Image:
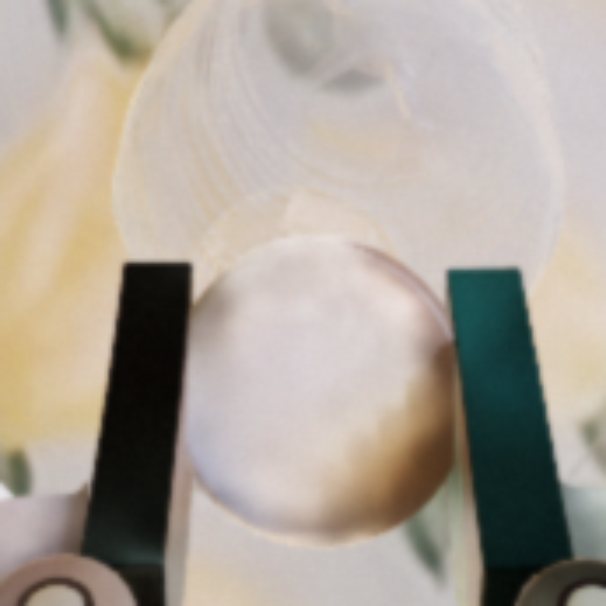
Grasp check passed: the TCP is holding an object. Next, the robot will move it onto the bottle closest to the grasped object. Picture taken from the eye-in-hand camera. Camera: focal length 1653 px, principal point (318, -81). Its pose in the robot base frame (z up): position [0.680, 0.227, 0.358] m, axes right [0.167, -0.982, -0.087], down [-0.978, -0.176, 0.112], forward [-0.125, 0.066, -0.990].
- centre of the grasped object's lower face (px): (318, 375)
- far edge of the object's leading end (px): (283, 518)
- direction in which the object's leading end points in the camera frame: [-0.01, 0.15, 0.99]
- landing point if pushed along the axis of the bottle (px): (323, 354)
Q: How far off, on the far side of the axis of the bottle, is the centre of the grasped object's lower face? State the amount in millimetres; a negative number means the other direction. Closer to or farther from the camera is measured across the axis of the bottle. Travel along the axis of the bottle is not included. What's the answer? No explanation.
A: 1.9
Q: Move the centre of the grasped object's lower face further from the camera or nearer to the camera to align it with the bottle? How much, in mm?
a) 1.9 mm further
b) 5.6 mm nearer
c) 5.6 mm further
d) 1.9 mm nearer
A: d
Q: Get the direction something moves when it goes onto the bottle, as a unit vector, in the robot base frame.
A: [0.00, 0.00, -1.00]
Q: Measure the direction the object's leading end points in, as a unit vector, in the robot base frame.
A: [-0.27, 0.05, -0.96]
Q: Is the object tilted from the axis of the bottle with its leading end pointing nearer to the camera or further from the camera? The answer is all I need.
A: further
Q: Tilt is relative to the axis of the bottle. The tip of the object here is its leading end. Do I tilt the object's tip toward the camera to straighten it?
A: Yes.
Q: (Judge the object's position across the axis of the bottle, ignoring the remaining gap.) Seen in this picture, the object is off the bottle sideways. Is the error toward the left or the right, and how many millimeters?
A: Toward the right, 4.3 mm
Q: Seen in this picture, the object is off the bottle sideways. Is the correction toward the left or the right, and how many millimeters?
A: Toward the left, 4.3 mm
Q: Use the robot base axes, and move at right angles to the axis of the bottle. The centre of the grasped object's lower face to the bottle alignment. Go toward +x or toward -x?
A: +x
